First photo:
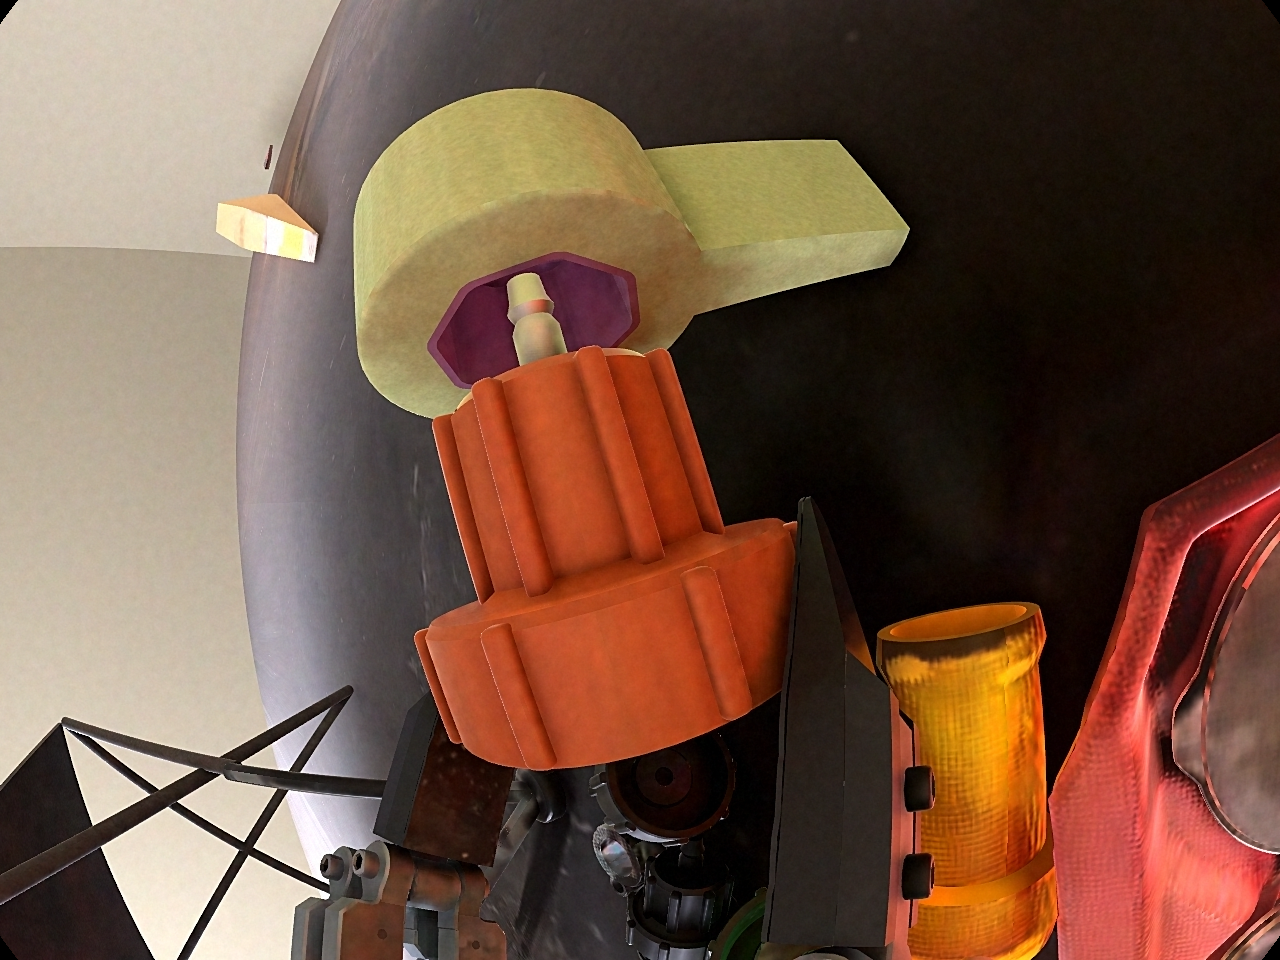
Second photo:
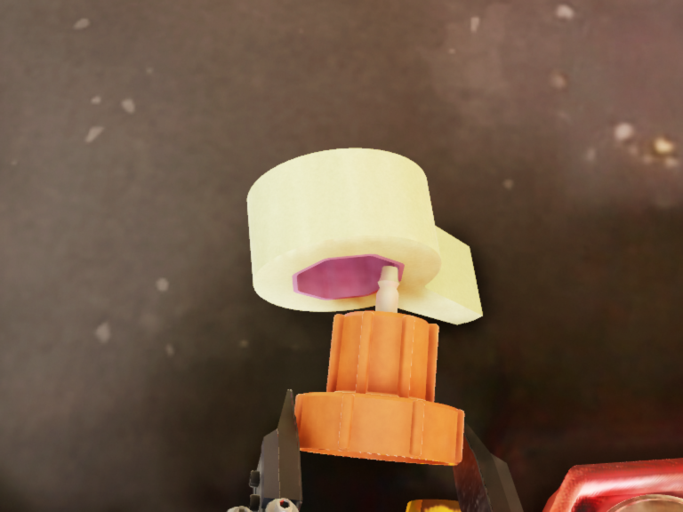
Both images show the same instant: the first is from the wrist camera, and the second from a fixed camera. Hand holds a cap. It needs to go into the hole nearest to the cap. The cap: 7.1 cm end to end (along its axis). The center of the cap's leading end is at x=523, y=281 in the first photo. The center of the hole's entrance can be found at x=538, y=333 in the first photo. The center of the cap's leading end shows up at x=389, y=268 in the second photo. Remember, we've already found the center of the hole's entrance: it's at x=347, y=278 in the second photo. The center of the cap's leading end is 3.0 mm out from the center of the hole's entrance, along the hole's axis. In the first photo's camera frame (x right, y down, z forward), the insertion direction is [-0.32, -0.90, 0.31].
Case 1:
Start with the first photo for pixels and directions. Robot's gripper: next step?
Tilt the cap's tail end 15° towards the camera, pivoting on its leading end. Shift the cap 21 mm away from the camera. Then guide it straight in.
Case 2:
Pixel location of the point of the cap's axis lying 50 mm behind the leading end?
x=601, y=559
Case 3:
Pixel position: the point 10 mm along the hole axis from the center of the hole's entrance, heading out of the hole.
x=549, y=371
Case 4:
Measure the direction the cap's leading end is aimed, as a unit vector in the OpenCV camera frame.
[-0.29, -0.96, 0.06]
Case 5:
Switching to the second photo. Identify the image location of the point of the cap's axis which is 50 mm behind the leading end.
x=378, y=398
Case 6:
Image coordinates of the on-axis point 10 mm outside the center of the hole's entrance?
x=350, y=301
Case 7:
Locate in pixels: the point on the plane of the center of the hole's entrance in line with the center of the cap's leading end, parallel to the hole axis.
x=388, y=260
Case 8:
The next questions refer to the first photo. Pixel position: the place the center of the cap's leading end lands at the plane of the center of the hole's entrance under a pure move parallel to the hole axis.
x=519, y=269
